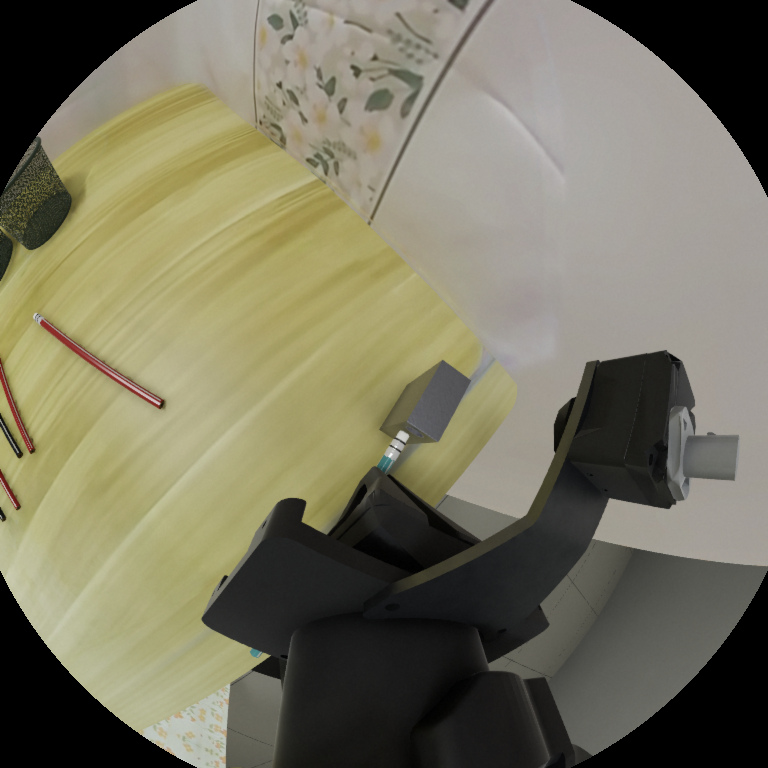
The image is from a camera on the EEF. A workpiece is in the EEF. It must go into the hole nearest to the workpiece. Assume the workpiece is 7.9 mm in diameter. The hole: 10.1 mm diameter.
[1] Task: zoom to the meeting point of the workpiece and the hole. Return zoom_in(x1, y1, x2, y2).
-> zoom_in(370, 400, 470, 500)
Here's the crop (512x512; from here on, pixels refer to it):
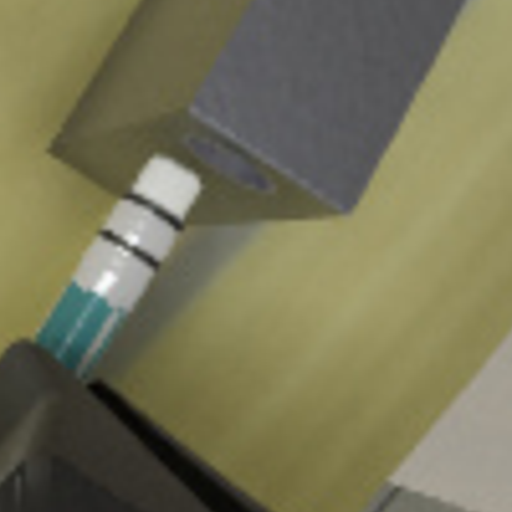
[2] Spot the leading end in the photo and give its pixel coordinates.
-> [178, 168]
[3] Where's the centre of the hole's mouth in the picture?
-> [229, 164]
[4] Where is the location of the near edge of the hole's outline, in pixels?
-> [235, 155]
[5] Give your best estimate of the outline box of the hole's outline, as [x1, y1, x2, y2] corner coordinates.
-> [190, 140, 268, 187]
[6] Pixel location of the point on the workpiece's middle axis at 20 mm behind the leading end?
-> [85, 318]
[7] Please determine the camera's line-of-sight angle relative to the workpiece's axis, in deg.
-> 81°
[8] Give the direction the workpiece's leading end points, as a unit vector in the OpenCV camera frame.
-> [0.53, -0.81, 0.26]
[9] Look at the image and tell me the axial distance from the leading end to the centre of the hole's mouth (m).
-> 0.0030 m
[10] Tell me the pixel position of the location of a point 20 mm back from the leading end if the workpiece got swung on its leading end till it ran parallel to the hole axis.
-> [87, 319]
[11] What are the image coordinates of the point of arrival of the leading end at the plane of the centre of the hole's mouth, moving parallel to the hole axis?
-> [192, 146]
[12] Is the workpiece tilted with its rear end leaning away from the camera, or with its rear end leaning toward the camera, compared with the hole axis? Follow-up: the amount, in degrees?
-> Away, 3°
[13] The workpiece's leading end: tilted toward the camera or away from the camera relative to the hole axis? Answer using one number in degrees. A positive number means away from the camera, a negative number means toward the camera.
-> -3
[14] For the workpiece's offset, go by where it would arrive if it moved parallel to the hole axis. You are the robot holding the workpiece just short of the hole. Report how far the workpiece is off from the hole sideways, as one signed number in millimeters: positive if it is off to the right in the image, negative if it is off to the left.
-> -4.7 mm
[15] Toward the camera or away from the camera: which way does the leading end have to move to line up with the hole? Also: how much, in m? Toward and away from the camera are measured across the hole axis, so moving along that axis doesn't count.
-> Can't tell exactly from this view: somewhere between 0.0040 m toward and 0.0070 m away. I'd look again from closer, or from another side.
